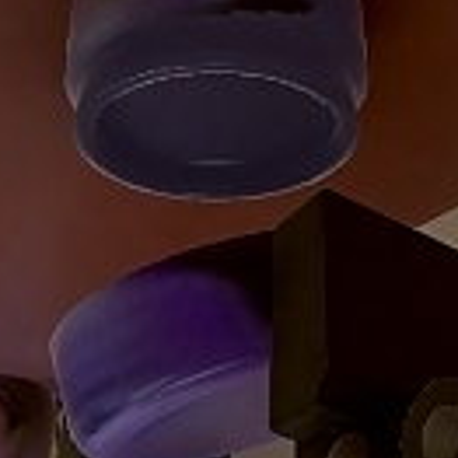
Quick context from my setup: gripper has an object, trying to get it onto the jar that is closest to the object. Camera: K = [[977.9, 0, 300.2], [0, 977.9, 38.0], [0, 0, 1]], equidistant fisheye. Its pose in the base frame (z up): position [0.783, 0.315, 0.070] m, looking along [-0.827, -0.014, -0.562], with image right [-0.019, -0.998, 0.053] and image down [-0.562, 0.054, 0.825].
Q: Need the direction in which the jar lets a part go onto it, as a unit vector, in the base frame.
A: [0.00, 0.00, -1.00]
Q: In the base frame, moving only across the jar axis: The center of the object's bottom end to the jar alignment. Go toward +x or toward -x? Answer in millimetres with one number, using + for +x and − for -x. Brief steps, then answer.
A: Move to the right ≈ -0.4 mm, along [-0.09, -1.00, 0.00]
Move away from the viewer ≈ 0.1 mm, along [-1.00, 0.09, 0.00]
x: -0.4 × -0.09 + 0.1 × -1.0 = -0.1 mm
Final answer: -0.1
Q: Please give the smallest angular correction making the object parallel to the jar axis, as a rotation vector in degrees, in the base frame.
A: [-15, -1, 0]
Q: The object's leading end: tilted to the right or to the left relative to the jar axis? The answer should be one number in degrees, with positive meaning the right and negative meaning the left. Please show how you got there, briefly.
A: Leading end at (222, 313)
10 mm back along its center line: (252, 405)
If it were straight, that would be at (225, 410)
The difference has a component of 26.9 px to the right
At about 10.41 px/mm, that's 26.9 / 10.41 = 2.6 mm
Its back end leans asin(2.6 / 10) = 15° that way, so its leading end points to the left
Final answer: -15
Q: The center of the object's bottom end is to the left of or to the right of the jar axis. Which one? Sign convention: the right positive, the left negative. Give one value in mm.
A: 0.4
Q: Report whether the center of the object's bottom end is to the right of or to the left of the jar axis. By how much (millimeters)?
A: 0.4 mm right
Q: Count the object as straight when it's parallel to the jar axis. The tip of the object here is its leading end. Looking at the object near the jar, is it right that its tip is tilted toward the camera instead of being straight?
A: No
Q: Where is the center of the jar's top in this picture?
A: (216, 141)
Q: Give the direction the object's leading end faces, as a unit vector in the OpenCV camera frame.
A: [-0.31, -0.77, 0.55]
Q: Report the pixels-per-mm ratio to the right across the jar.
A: 9.2
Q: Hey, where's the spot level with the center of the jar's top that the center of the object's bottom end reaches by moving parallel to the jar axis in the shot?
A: (219, 141)
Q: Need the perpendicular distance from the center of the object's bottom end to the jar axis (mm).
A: 0.4
